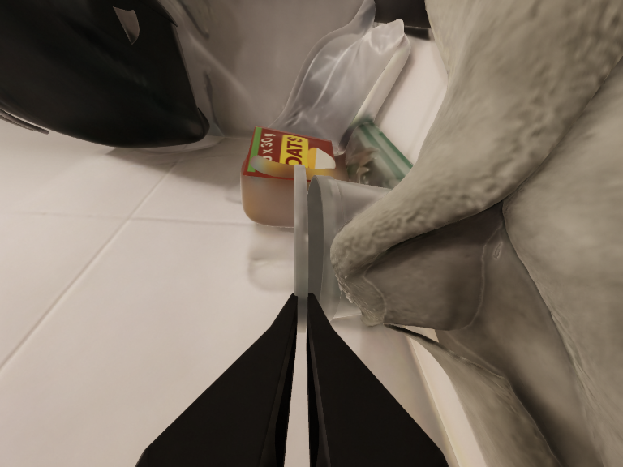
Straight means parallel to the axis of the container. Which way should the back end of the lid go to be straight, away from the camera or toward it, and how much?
Toward the camera, 3 degrees.
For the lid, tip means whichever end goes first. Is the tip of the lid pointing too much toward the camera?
Yes
